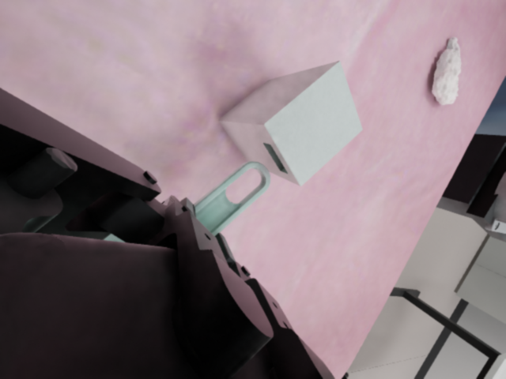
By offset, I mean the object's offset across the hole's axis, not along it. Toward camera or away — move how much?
6.9 mm toward the camera.
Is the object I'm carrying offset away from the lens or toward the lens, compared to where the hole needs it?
It's offset away from the lens.
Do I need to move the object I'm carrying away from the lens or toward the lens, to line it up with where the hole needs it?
I need to move it toward the lens.
